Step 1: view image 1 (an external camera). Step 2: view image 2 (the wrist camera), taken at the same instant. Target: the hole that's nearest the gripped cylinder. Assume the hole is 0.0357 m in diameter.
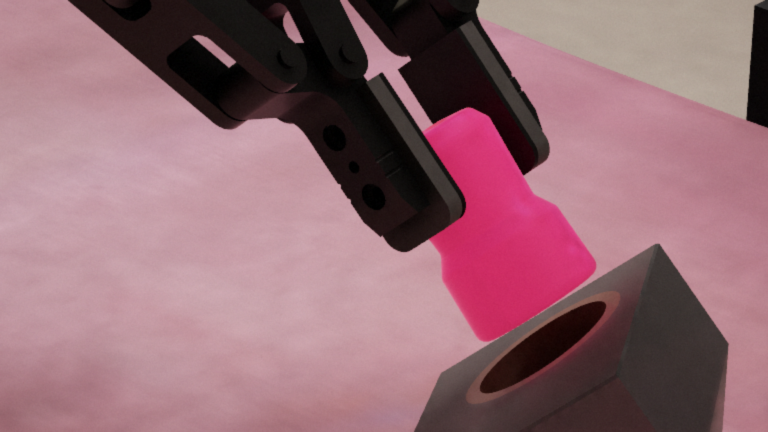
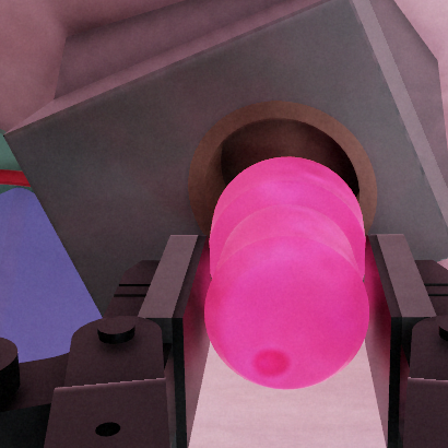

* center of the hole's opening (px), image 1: [542, 346]
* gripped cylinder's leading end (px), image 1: [541, 307]
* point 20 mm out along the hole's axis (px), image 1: [494, 278]
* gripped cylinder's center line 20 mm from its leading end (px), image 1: [494, 235]
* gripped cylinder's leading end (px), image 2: [287, 226]
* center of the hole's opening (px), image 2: [281, 192]
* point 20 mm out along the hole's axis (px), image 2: [267, 229]
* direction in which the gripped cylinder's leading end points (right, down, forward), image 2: [0.00, -0.24, 0.97]
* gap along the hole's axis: 8.2 mm
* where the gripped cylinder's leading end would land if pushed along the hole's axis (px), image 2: [292, 211]
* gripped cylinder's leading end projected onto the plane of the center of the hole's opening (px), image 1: [561, 335]

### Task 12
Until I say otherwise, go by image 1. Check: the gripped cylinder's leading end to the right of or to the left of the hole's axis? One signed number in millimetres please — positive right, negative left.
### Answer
5.1

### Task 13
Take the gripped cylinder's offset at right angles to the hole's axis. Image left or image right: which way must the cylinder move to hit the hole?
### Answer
Image left

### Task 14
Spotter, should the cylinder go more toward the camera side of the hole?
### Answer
No

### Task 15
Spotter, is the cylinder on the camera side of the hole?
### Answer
Yes

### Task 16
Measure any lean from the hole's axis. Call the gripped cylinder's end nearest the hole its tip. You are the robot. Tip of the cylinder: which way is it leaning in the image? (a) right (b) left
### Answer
b

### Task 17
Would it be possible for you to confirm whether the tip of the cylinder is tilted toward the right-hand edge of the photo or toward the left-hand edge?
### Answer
It is tilted toward the left-hand edge.

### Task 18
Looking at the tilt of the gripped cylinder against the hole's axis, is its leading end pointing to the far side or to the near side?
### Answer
near side

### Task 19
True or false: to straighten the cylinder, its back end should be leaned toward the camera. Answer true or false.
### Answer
true

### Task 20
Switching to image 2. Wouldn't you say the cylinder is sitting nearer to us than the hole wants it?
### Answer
No

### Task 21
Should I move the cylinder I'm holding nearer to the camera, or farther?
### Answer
I should move it nearer.
